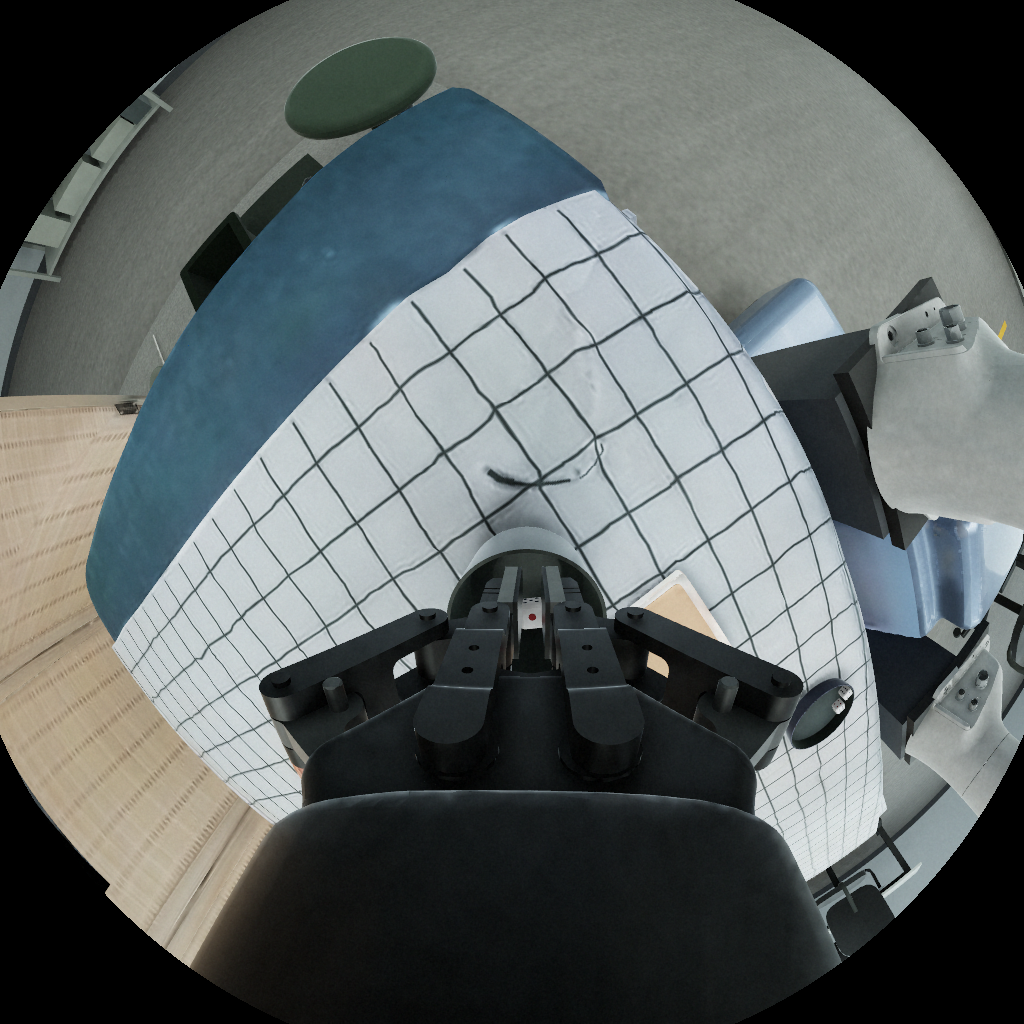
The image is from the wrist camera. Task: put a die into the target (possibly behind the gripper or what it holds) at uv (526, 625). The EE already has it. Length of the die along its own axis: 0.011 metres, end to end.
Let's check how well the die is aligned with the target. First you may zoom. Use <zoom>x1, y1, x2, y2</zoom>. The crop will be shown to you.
<zoom>360, 450, 660, 750</zoom>
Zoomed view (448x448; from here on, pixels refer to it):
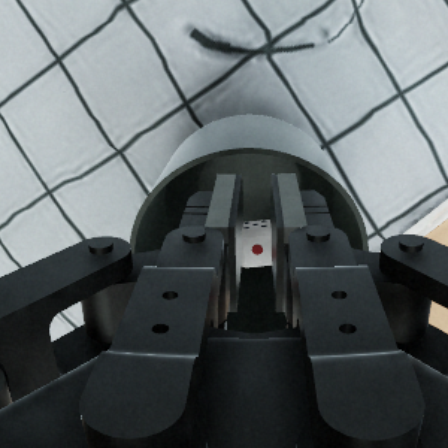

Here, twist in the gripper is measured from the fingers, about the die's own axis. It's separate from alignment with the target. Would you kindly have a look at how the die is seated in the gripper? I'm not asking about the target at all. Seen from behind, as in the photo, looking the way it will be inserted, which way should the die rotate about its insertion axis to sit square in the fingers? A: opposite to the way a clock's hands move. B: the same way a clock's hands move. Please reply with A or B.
B

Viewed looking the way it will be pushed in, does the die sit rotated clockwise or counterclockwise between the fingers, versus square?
counterclockwise

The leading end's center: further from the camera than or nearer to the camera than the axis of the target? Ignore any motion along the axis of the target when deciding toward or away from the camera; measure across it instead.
Nearer

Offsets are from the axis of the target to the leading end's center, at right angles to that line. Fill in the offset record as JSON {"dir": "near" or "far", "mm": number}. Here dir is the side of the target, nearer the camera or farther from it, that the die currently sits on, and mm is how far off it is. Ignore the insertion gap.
{"dir": "near", "mm": 12.0}

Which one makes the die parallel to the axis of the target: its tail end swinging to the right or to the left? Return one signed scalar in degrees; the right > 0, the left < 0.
+1.0

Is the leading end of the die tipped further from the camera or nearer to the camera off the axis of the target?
Further

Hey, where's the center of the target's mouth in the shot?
(248, 262)

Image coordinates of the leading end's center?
(257, 237)

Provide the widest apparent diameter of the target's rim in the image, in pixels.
228 px

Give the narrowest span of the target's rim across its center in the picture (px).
197 px

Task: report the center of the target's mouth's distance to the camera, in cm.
18.1 cm

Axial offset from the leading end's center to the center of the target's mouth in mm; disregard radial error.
6.4 mm

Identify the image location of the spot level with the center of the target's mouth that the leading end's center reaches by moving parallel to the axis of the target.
(257, 227)
